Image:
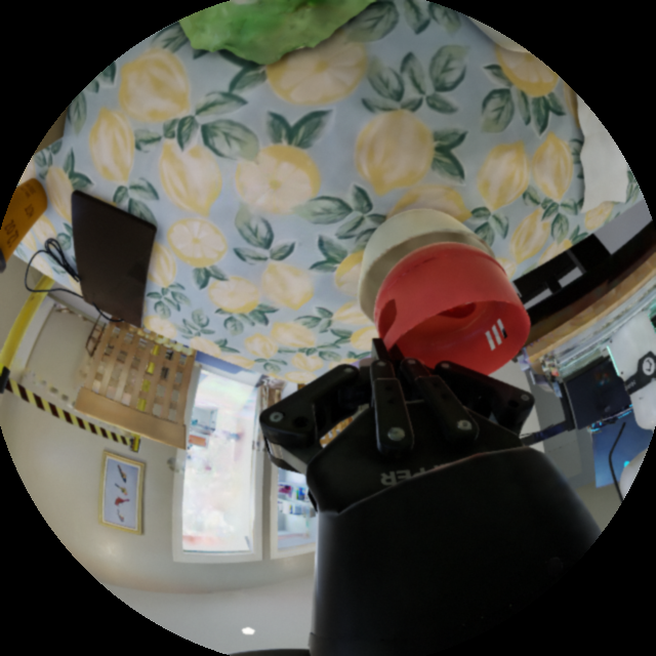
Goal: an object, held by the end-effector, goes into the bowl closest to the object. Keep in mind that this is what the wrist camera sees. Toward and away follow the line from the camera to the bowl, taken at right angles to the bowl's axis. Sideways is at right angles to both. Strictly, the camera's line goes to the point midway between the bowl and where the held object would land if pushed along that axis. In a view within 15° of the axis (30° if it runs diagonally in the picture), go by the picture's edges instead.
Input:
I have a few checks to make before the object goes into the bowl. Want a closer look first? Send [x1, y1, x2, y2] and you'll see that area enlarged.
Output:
[320, 130, 600, 410]
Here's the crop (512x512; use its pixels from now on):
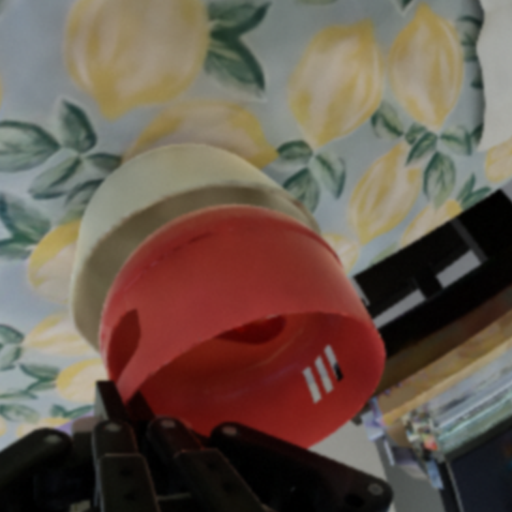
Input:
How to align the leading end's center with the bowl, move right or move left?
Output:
left
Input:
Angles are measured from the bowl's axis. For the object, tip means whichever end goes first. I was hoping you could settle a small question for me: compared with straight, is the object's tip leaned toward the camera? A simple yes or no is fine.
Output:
No
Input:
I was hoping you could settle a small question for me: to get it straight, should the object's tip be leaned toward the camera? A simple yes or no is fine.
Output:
Yes
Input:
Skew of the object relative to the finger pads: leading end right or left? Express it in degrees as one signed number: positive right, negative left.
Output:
1
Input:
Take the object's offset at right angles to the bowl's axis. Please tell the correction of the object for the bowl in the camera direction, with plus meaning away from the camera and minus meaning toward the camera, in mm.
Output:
+12.3 mm
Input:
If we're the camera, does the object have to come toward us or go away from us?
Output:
away from us
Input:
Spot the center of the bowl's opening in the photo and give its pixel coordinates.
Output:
(204, 295)
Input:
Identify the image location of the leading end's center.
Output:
(215, 295)
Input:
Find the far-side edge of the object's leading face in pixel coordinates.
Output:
(235, 355)
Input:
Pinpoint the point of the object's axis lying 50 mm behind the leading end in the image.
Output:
(244, 377)
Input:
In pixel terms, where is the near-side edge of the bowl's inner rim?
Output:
(161, 199)
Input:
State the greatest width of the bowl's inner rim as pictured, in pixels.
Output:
253 px
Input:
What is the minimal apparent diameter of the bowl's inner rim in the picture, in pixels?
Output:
168 px
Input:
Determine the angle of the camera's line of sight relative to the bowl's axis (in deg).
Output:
52 degrees
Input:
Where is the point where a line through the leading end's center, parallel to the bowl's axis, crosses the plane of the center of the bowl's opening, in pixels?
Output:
(208, 278)
